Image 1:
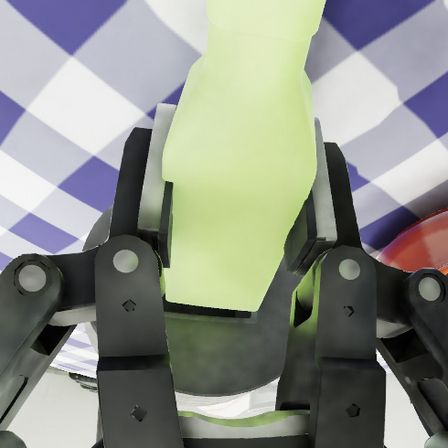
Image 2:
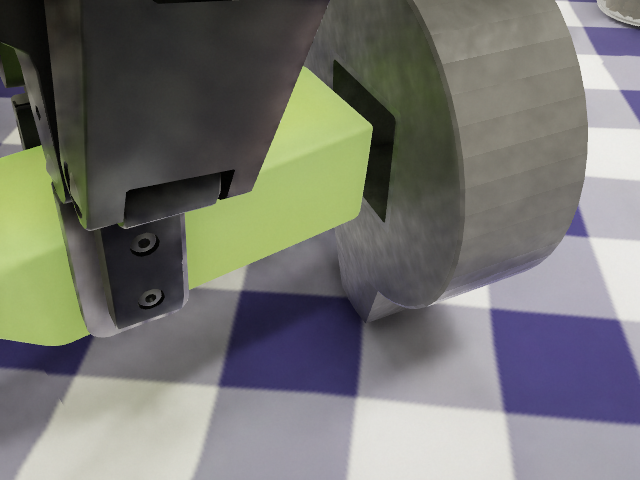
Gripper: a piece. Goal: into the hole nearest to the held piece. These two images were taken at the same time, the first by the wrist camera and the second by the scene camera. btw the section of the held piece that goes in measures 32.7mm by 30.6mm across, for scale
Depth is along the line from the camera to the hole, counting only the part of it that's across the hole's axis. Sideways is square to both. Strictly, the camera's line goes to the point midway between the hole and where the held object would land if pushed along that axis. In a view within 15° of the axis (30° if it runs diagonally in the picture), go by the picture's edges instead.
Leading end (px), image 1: [214, 273]
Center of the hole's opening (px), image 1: [205, 277]
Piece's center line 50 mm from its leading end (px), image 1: [229, 197]
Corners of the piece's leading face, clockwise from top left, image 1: [179, 235], [257, 245], [255, 313], [167, 302]
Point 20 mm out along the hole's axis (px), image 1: [218, 254]
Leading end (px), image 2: [336, 139]
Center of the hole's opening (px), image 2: [359, 140]
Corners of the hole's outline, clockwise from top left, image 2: [332, 55], [395, 118], [386, 225], [332, 157]
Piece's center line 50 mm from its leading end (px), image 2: [159, 205]
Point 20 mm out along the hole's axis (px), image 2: [289, 158]
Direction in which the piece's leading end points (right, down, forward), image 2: [0.84, -0.38, 0.39]
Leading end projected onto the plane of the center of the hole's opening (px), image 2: [356, 134]
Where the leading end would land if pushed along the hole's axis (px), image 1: [211, 279]
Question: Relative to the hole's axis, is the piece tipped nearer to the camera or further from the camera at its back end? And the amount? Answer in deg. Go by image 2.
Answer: Nearer, 7°
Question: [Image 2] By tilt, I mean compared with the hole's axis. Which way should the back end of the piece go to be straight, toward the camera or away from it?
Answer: Away from the camera, by 7°.
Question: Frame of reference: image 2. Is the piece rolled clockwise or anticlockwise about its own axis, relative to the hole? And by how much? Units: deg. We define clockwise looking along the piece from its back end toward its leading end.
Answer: Clockwise, 6°
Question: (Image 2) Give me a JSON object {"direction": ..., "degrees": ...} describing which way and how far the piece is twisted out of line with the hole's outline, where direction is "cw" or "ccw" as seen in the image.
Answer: {"direction": "cw", "degrees": 6}
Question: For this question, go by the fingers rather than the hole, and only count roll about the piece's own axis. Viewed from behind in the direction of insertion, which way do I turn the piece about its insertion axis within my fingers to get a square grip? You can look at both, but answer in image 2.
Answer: Anticlockwise
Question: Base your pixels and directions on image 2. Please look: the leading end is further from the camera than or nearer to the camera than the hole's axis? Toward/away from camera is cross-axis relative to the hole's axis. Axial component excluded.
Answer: Further
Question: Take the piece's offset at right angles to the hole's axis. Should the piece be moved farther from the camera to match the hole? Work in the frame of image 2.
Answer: No
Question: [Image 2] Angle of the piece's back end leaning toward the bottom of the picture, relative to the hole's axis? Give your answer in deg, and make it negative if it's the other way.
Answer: 6
